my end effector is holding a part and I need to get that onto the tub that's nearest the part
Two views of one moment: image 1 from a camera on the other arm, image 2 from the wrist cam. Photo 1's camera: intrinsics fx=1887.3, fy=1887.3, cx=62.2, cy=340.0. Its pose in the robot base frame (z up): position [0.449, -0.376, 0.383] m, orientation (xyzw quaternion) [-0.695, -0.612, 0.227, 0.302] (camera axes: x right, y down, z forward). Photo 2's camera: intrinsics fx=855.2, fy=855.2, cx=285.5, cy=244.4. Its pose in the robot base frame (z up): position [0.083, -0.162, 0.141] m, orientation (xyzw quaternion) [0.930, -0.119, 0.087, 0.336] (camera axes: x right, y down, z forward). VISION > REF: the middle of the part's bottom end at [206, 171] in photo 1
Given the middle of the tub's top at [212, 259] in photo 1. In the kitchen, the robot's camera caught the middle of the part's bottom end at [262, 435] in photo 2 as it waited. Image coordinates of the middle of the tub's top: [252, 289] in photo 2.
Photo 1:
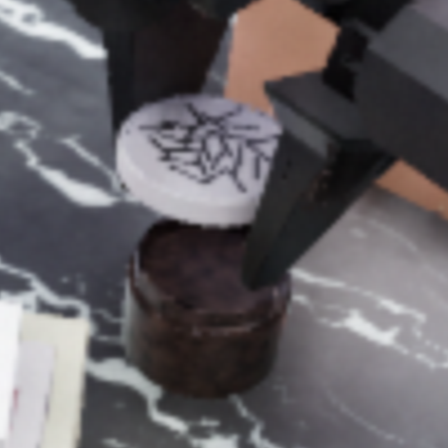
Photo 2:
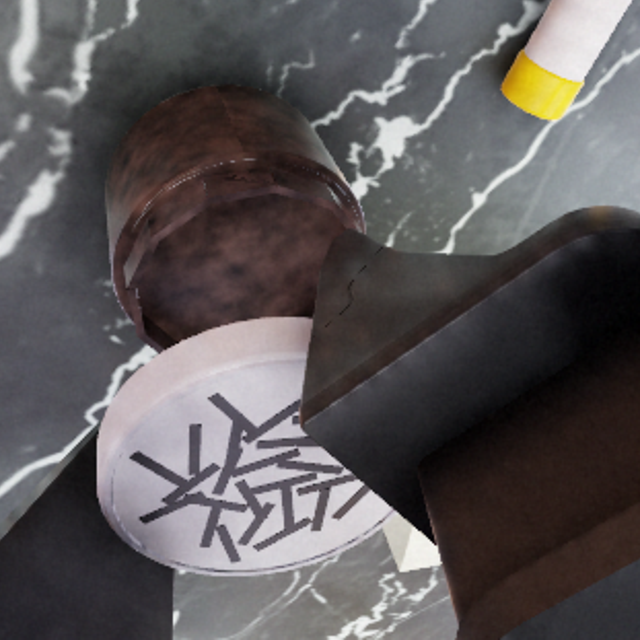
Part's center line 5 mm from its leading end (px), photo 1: [209, 155]
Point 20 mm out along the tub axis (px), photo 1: [221, 204]
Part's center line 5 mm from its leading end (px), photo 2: [267, 462]
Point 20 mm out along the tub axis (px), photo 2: [280, 374]
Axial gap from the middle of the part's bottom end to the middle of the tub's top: 27.3 mm
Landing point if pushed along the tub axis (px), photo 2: [227, 313]
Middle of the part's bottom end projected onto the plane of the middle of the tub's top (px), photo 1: [196, 247]

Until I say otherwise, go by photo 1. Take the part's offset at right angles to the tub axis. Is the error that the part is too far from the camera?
Yes

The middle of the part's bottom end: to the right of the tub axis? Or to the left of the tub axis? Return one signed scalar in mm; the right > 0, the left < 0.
-5.0

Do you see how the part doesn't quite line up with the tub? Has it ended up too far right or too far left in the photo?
It's ended up too far left.

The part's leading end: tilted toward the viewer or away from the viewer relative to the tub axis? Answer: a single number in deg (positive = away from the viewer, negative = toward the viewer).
-5

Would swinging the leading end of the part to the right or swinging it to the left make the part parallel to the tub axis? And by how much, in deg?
0°

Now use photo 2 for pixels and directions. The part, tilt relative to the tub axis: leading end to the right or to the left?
Right
